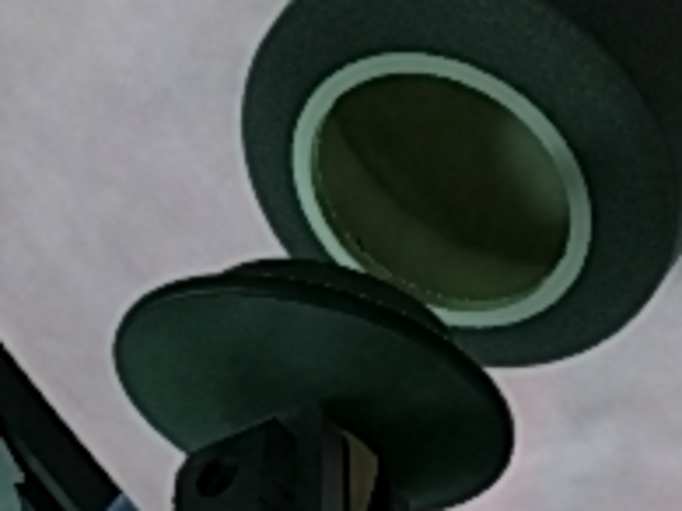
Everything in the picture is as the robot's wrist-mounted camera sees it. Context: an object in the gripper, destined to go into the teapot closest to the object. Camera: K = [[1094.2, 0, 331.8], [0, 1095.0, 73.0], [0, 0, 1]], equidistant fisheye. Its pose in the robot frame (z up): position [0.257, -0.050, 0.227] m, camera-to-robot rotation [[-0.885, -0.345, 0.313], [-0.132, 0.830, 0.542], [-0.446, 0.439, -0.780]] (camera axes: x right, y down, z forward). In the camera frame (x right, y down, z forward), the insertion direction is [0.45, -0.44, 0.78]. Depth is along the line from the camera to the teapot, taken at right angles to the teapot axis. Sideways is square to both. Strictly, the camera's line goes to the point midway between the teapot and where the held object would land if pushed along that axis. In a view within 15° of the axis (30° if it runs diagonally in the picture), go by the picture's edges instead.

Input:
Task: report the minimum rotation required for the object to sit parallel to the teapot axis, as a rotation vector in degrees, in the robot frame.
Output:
[10, 13, 0]

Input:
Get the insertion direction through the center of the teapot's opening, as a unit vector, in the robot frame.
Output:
[0.00, 0.00, -1.00]

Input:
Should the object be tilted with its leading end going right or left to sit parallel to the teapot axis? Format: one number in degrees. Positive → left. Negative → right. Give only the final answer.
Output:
-15

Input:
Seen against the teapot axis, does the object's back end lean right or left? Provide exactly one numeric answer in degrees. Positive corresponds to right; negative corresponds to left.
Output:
15

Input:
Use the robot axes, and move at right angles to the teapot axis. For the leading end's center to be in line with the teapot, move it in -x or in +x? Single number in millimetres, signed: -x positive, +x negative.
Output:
0.0

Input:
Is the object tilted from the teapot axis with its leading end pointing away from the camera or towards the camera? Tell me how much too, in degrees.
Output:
6° towards

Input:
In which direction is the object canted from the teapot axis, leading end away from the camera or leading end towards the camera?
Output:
Towards

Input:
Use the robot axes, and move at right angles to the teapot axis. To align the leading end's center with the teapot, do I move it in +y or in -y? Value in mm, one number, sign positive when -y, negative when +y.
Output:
0.1

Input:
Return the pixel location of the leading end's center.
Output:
(329, 346)

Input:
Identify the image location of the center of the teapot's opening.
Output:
(434, 200)

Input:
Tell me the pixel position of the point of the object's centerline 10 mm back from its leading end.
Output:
(311, 400)

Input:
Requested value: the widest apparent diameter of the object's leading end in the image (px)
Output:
276

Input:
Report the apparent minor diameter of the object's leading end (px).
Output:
151

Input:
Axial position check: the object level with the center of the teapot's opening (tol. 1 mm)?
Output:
No

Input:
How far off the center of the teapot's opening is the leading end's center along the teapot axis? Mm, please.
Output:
42.2 mm

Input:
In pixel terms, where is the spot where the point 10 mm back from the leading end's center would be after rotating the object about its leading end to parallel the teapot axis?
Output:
(298, 388)

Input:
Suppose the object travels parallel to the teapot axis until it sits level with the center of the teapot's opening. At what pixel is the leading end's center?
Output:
(434, 200)
